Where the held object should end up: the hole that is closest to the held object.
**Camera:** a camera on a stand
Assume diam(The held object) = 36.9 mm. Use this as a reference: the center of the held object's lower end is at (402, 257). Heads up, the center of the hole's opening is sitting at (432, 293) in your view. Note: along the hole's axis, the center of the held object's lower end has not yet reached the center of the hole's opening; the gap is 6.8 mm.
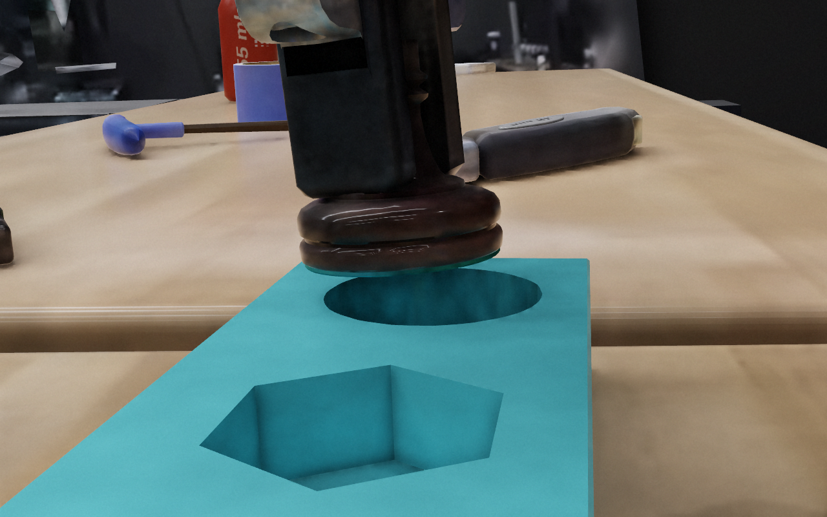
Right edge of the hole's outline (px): (541, 289)
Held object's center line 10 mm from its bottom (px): (397, 203)
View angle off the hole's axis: 75°
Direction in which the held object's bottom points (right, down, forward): [0.08, 0.98, 0.18]

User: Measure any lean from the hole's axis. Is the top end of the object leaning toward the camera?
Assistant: No

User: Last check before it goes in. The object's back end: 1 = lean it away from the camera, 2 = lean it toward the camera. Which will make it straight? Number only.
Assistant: 2

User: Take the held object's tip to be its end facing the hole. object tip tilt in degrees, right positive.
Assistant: 3

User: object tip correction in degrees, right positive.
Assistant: -3

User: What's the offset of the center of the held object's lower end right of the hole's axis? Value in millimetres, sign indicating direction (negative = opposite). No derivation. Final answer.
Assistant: -5.1

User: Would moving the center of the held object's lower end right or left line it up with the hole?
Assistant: Right
